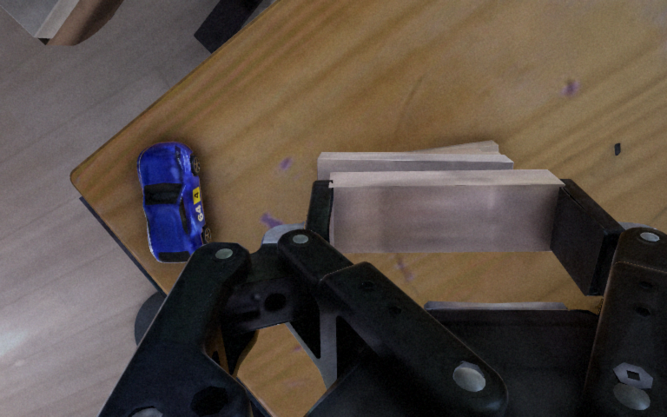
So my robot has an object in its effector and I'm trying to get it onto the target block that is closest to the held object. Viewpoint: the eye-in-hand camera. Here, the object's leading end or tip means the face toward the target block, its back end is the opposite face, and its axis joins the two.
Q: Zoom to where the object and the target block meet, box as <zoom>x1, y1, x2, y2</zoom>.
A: <zoom>280, 30, 650, 400</zoom>
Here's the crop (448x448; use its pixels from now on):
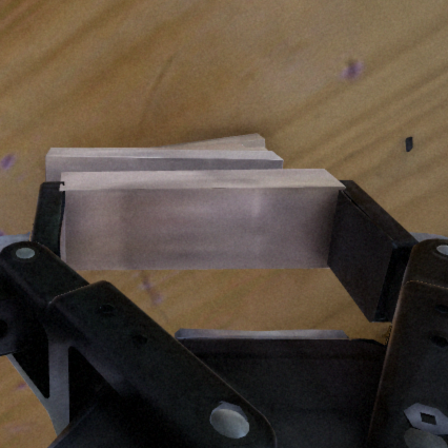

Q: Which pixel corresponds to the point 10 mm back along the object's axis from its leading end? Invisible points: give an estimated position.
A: (195,223)

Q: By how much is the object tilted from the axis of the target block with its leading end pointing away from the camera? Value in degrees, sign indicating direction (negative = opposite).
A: -7.1

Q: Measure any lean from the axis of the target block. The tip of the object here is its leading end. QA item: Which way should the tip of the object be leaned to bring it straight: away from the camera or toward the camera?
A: The tip should be leaned 7.1° away from the camera.

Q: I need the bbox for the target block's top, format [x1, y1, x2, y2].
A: [43, 154, 284, 234]

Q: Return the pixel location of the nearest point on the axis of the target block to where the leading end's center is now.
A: (163,210)

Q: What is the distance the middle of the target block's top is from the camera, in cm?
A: 18.8 cm

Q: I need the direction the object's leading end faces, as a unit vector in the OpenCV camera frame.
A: [0.02, -0.40, 0.92]

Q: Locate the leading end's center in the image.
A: (188,209)

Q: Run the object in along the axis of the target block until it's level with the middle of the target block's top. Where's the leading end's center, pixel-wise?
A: (183,194)

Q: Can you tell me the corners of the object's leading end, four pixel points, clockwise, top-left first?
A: (60,171), (324,168), (311,245), (62,247)

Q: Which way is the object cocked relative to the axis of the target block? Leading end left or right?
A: Left

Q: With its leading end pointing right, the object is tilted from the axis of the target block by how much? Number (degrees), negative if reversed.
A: -2.3

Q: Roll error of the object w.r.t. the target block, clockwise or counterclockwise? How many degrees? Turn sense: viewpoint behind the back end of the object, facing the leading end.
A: Counterclockwise, 0.7 degrees

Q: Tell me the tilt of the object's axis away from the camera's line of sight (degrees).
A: 25.2 degrees

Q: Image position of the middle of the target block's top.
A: (160,194)

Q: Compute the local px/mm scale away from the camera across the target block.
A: 3.0
